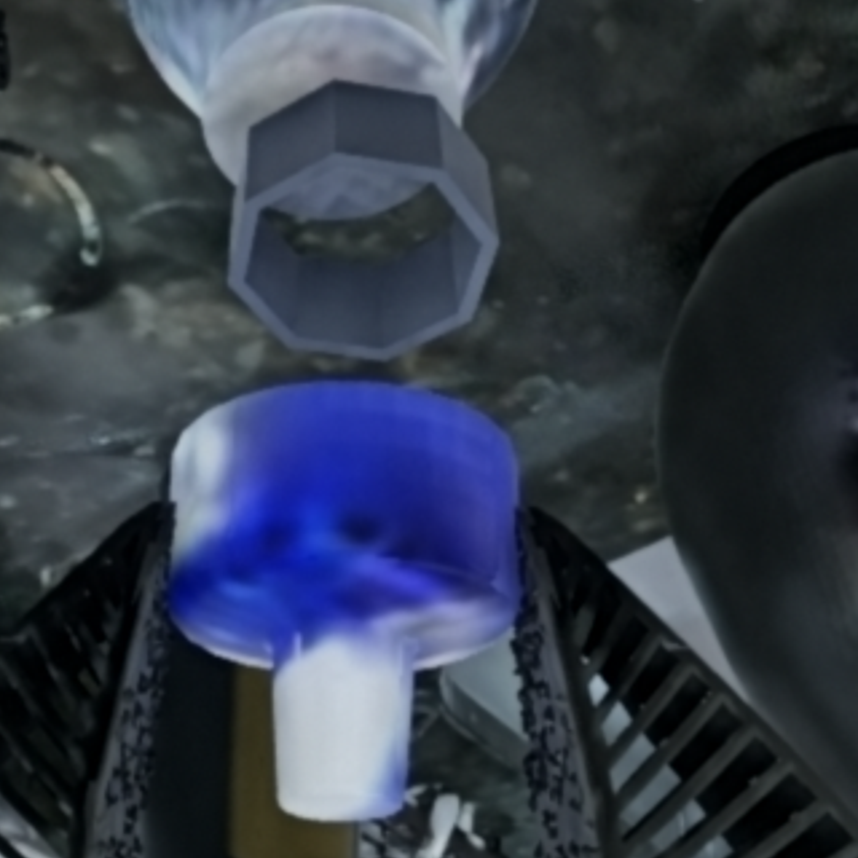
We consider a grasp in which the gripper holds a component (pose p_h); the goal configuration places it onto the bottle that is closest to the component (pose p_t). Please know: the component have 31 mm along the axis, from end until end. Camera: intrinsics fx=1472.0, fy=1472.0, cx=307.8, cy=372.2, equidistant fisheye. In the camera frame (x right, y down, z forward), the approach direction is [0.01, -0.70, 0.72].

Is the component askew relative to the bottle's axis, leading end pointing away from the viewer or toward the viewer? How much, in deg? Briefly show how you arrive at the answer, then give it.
If it were straight, the component would be seen about 48° from end-on
It's seen about 64° from end-on
Its back end leans 64 - 48 = 16° away from the viewer, so its leading end points toward the viewer
So: Toward, 16°
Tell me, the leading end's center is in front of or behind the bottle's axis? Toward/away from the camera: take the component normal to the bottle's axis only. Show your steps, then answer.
Leading end at [344, 461], bottle at [361, 262]
Gap along the axis ≈ 14.4 mm
Pushed straight on, it lands at [342, 348]
Its miss has a component of 85.7 px away from the viewer
Scale that way ≈ 8.12 px/mm
Offset = 85.7 / 8.12 = 10.6 mm
So: Behind
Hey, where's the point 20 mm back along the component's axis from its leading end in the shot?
[342, 679]
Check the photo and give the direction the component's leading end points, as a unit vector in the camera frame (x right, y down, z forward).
[0.02, -0.87, 0.50]
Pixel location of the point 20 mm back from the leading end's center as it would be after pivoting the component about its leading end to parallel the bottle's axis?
[347, 648]
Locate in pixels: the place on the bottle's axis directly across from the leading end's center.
[365, 374]
